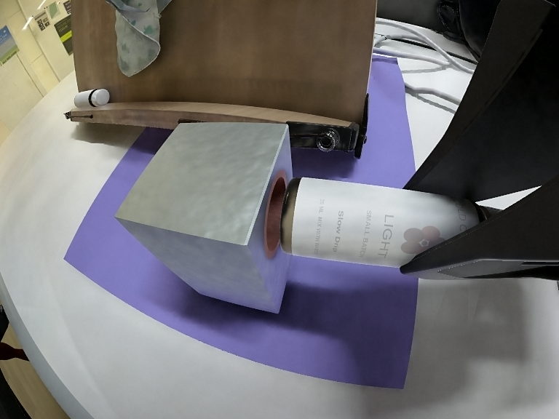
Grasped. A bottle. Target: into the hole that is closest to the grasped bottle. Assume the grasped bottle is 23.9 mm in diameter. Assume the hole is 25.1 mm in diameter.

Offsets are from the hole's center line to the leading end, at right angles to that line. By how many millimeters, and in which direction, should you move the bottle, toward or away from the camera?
5 mm away from the camera
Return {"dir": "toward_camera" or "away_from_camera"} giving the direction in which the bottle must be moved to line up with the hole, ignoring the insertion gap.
{"dir": "away_from_camera"}
